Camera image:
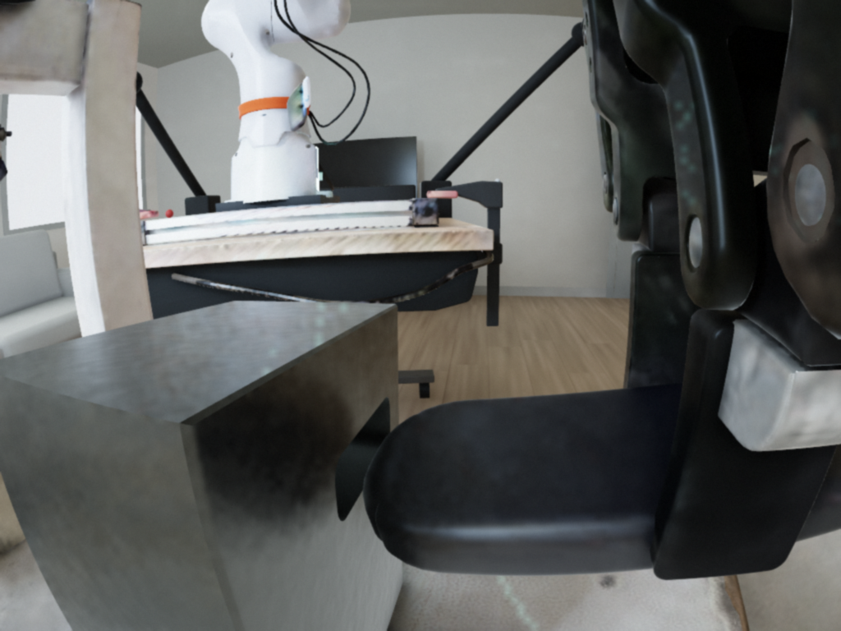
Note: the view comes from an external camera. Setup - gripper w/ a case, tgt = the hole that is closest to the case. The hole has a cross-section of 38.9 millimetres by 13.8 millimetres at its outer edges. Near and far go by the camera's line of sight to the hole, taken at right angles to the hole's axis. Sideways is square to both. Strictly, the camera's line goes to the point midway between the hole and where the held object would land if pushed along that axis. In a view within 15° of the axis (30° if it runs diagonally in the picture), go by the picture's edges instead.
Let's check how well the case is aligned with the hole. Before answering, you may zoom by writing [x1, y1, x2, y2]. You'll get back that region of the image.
[270, 131, 770, 631]
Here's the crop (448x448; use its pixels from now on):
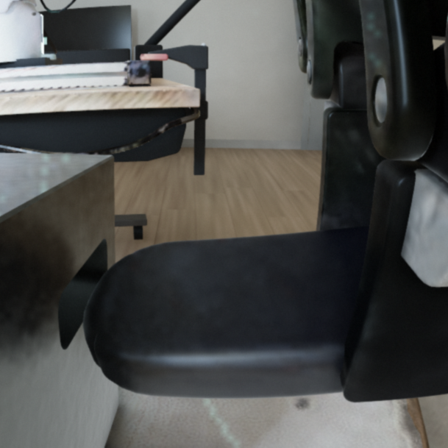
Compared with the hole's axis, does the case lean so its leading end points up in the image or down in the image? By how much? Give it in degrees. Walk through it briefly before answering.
Leading end at (94, 309)
50 mm back along its center line: (334, 302)
If it were straight, that would be at (324, 319)
The difference has a component of 16.6 px up in the image
At about 4.8 px/mm, that's 16.6 / 4.8 = 3.5 mm
Its tail end leans asin(3.5 / 50) = 4° that way, so its leading end points down in the image
=> down, 4°
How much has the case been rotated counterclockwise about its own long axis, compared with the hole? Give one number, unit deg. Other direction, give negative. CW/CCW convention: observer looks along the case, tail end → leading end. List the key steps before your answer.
Across its leading end, its midline runs from (88, 290) to (101, 327)
Matched to the hole, that would run from (90, 286) to (99, 330)
So it's rolled about 14° counterclockwise
=> 14
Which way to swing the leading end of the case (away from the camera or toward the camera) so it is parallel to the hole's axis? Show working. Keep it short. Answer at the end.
If it were straight, the case would be seen about 75° from end-on
It's seen about 66° from end-on
Its tail end leans 75 - 66 = 9° toward the camera, so its leading end points away from the camera
=> toward
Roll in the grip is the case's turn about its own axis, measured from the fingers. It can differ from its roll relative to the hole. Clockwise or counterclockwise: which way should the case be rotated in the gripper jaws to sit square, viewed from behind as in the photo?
Clockwise
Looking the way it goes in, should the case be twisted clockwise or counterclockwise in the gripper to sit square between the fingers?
It should be twisted clockwise in the gripper.
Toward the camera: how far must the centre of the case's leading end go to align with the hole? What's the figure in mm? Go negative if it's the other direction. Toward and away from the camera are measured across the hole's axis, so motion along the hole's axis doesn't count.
-6.6
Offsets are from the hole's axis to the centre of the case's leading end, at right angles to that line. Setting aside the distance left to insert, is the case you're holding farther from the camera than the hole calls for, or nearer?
Nearer
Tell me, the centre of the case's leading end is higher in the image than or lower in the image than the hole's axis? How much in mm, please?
lower, 4.9 mm
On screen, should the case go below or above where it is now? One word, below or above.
above
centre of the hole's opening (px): (87, 287)
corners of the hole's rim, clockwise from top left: (106, 234), (107, 279), (62, 357), (56, 299)
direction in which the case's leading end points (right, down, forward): [-0.95, 0.09, 0.30]
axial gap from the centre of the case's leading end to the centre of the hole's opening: 4.1 mm
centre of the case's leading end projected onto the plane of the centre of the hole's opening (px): (77, 307)
